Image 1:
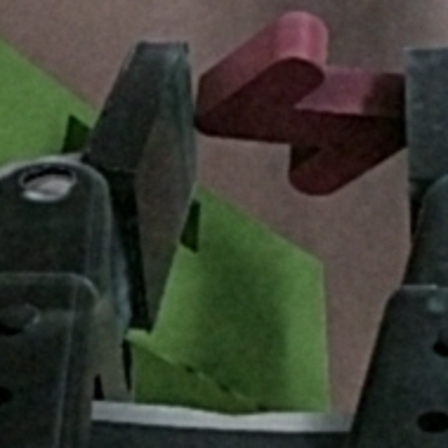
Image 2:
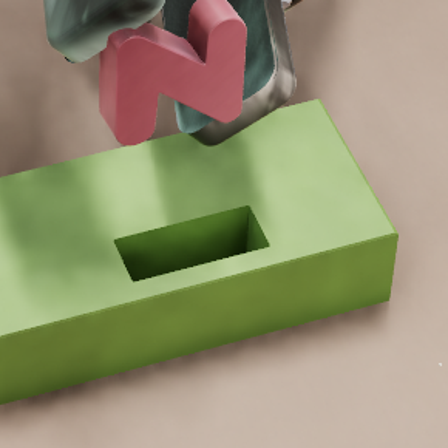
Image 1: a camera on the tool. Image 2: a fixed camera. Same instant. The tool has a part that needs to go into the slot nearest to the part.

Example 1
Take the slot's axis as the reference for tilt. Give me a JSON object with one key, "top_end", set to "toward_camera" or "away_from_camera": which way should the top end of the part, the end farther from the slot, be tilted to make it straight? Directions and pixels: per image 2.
{"top_end": "toward_camera"}

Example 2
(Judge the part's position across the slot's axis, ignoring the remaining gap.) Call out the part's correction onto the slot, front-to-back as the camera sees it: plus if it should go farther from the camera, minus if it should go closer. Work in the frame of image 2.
-6 mm

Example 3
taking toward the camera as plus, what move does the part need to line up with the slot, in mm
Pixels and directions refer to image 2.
+6 mm

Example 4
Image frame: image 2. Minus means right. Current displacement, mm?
4 mm

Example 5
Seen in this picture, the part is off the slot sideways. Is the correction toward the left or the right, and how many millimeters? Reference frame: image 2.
Toward the right, 4 mm

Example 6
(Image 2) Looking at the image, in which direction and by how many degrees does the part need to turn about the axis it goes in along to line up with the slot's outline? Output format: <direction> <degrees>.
clockwise 2
